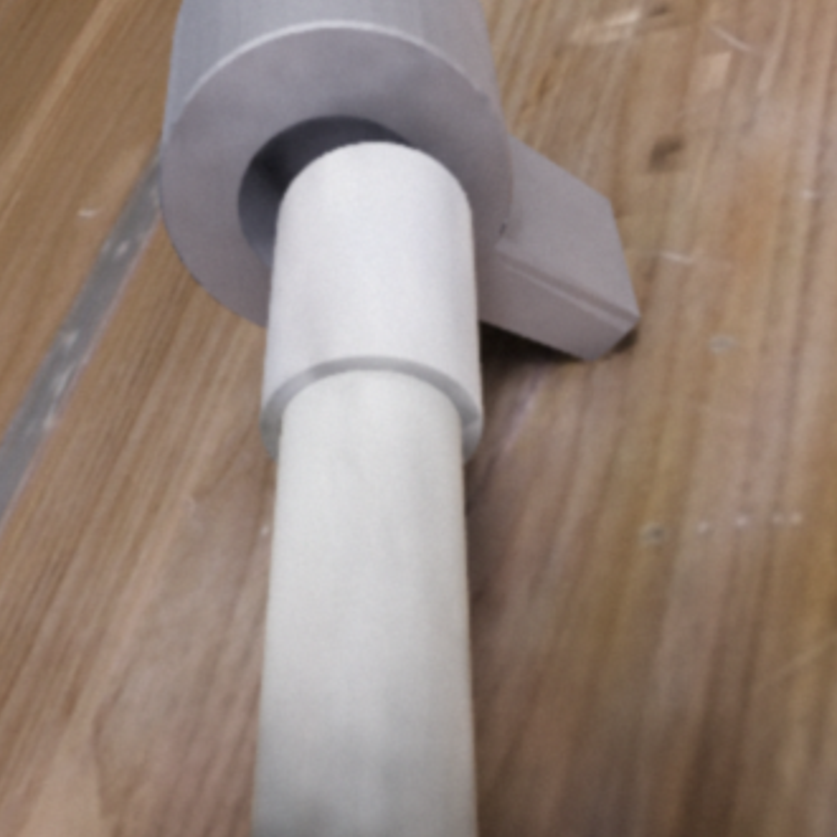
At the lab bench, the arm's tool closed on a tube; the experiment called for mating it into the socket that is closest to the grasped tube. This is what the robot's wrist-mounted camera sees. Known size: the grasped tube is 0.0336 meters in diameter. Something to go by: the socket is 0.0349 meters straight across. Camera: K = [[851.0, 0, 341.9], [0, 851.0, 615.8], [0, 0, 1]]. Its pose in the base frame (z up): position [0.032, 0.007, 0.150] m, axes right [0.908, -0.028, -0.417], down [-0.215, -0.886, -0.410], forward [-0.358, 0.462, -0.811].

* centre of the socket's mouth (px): (336, 211)
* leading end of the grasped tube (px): (374, 232)
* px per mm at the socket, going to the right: 5.6
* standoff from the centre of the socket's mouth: 6.1 mm
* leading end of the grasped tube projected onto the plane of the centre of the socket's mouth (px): (372, 209)
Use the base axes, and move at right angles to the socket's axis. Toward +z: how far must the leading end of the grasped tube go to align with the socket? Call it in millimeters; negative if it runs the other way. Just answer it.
2.3
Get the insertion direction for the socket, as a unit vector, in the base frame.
[0.00, 1.00, 0.00]
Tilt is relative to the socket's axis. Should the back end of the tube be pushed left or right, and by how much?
Right, 3°
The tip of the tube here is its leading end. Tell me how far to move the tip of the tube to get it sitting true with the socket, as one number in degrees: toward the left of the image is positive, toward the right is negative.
3°
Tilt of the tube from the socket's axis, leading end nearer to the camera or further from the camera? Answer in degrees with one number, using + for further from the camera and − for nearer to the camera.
-1
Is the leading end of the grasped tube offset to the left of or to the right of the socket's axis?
right
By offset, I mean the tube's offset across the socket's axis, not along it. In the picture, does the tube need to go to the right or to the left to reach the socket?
It needs to go to the left.
